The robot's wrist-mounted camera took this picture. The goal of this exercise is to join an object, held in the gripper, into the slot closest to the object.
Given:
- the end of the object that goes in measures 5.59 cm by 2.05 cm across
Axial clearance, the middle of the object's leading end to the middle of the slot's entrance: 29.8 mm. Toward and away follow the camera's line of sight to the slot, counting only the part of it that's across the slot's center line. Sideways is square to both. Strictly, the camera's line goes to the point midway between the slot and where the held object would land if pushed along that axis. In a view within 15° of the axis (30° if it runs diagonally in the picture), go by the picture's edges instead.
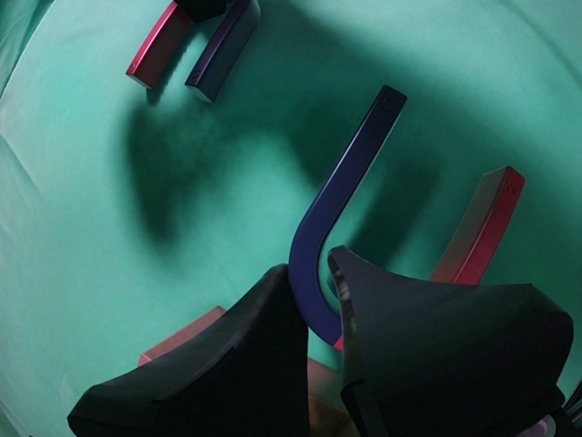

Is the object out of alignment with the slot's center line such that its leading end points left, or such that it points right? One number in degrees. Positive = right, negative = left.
-4
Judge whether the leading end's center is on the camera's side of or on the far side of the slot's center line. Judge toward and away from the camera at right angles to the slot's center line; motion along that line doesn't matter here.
Far side
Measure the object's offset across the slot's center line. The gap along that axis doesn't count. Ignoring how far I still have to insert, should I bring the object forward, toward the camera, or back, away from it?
I should bring it forward.
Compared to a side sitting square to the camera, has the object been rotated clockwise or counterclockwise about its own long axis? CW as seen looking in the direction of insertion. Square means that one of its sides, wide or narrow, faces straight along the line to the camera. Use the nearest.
Counterclockwise
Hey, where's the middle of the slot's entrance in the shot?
(283, 403)
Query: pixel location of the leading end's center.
(332, 335)
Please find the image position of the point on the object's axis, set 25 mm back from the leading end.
(374, 275)
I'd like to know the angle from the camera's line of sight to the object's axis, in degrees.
70
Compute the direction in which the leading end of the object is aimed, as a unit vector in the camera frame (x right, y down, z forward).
[-0.52, 0.85, 0.07]
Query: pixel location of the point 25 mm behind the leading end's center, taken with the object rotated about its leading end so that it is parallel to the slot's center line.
(369, 272)
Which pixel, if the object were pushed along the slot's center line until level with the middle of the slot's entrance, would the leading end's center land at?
(292, 393)
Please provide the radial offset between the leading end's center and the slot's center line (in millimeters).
9
